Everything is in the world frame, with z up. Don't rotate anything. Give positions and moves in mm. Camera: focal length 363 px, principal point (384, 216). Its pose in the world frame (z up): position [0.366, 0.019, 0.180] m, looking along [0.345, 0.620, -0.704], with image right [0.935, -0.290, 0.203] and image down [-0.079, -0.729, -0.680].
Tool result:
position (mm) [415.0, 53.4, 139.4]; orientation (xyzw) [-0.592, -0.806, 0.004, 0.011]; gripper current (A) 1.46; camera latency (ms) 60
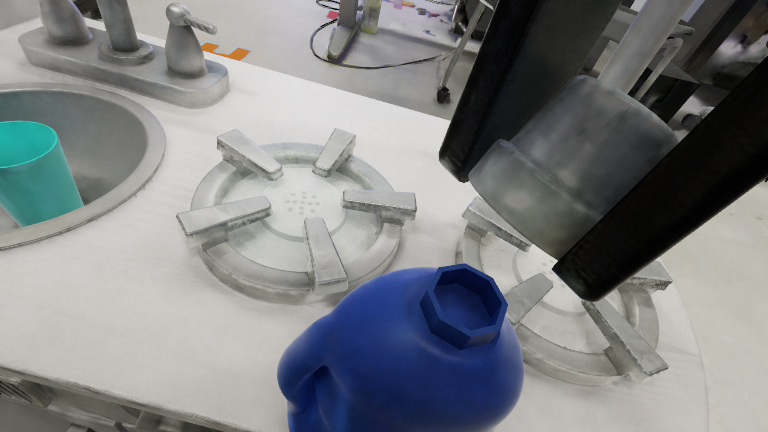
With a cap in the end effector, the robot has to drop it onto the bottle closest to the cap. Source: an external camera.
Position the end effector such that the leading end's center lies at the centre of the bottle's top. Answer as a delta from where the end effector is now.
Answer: [0.2, -0.4, -26.6]

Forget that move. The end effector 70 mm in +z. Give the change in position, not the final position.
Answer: [0.0, 0.0, 70.0]
